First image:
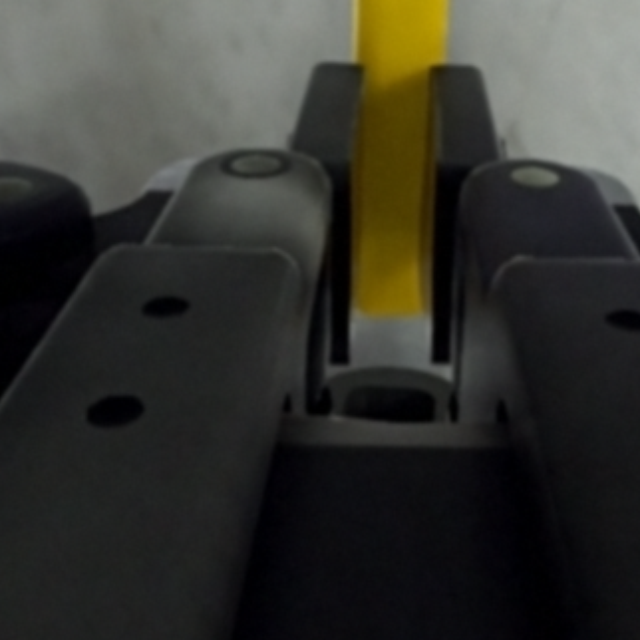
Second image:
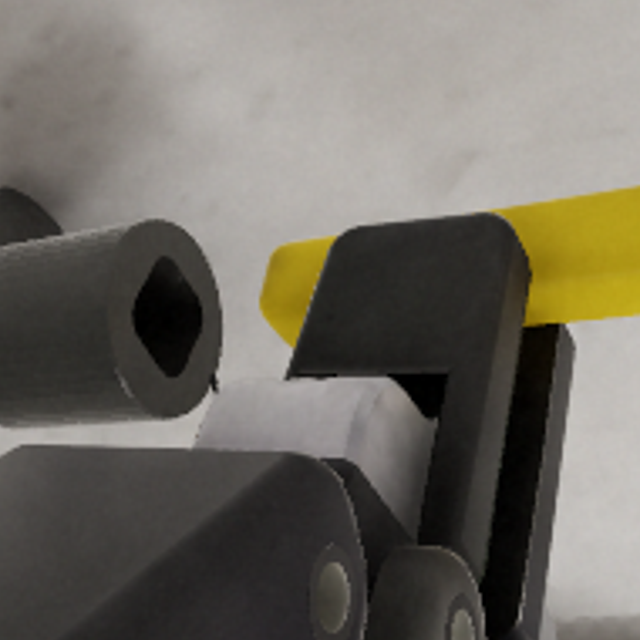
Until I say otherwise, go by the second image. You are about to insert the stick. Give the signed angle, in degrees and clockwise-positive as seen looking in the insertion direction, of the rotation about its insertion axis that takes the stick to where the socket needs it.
+11°

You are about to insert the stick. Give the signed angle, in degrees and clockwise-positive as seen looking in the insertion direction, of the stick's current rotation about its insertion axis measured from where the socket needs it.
-11°

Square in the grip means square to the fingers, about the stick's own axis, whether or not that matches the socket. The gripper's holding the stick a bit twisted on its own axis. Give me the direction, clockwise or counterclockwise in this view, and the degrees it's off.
Counterclockwise, 6°
